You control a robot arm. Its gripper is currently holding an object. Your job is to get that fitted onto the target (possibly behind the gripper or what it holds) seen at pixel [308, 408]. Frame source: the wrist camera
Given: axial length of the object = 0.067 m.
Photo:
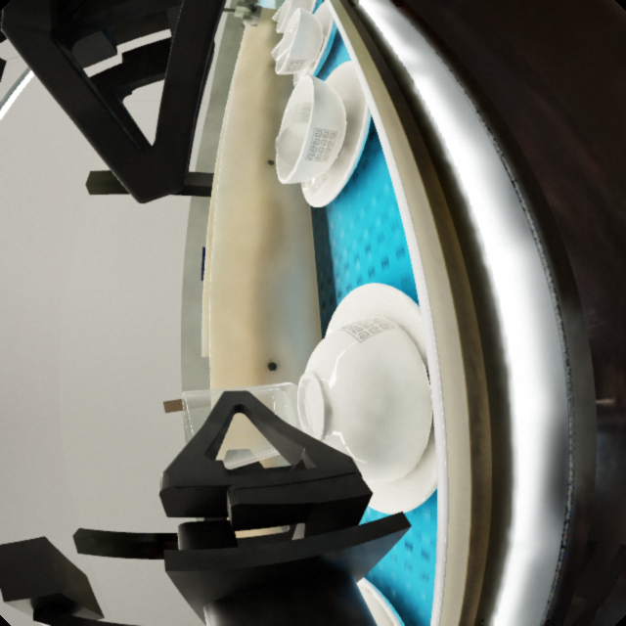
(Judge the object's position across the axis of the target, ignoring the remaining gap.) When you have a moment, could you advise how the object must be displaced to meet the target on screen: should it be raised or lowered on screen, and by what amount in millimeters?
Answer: Raised, 2.8 mm
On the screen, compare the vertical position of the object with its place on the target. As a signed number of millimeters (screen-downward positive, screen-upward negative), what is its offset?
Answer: +2.8 mm
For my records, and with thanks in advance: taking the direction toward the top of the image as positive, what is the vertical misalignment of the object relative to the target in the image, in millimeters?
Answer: -2.8 mm
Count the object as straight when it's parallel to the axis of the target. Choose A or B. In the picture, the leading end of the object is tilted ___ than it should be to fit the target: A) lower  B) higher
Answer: B
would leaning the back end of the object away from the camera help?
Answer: yes
